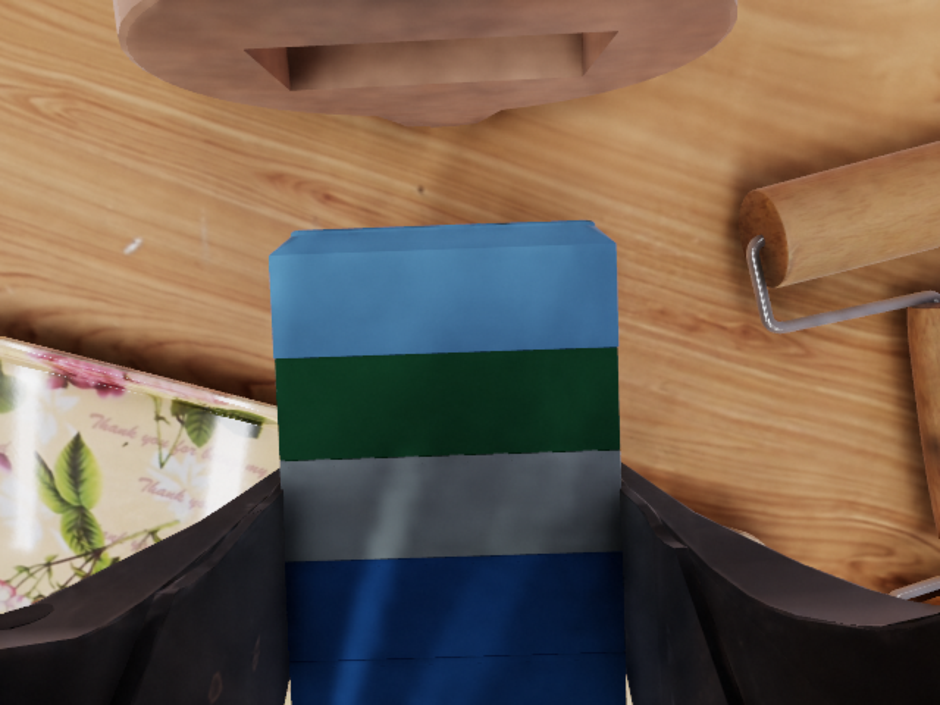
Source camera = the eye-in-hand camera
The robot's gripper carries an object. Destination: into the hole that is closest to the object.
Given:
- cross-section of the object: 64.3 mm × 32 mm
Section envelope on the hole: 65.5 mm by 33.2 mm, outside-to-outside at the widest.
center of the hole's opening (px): (434, 64)
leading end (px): (444, 234)
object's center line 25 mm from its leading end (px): (449, 354)
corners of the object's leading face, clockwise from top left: (282, 230), (601, 218), (578, 237), (317, 247)
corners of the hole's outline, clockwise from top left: (242, 49), (618, 31), (582, 76), (290, 90)
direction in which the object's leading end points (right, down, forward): [-0.03, -1.00, -0.04]
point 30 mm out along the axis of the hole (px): (443, 218)
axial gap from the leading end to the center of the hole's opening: 33.3 mm
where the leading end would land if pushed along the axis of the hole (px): (435, 64)
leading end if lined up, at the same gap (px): (444, 234)

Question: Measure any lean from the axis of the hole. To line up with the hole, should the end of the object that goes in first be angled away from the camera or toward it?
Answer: toward

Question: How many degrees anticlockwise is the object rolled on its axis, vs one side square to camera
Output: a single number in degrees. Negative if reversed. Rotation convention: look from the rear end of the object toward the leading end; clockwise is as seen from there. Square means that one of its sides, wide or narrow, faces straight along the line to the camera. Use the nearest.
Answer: 2

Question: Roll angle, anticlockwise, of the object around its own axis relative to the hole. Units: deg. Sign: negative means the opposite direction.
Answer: 1

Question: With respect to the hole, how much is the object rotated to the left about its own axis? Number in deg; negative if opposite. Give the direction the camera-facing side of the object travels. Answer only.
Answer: 1

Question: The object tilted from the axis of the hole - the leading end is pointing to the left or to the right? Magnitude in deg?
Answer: 1° right
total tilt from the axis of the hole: 8°
